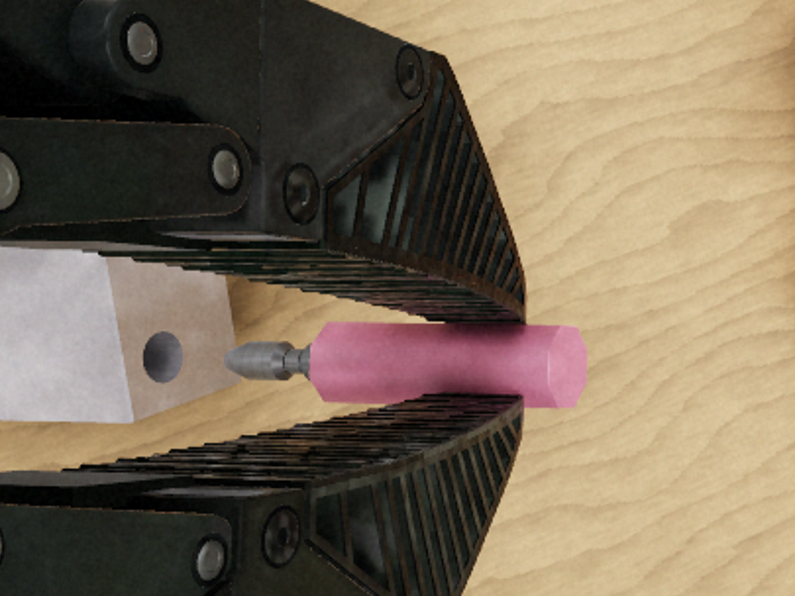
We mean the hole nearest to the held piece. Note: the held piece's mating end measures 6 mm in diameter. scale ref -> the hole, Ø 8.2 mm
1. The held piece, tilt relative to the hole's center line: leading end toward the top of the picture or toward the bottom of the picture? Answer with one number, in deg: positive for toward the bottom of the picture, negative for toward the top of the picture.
-1

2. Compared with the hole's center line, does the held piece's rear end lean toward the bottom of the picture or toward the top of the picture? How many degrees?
Down, 1 degree

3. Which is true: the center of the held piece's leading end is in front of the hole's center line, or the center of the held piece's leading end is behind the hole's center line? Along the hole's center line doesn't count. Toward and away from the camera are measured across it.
In front
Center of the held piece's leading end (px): (229, 360)
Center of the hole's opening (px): (163, 357)
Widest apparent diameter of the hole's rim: 52 px
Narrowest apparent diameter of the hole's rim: 40 px
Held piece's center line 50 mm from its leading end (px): (530, 366)
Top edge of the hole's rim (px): (164, 331)
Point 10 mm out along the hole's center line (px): (218, 357)
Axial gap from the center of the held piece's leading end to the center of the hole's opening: 15.2 mm
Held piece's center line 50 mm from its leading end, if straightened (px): (530, 363)
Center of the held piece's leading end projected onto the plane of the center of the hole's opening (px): (144, 359)
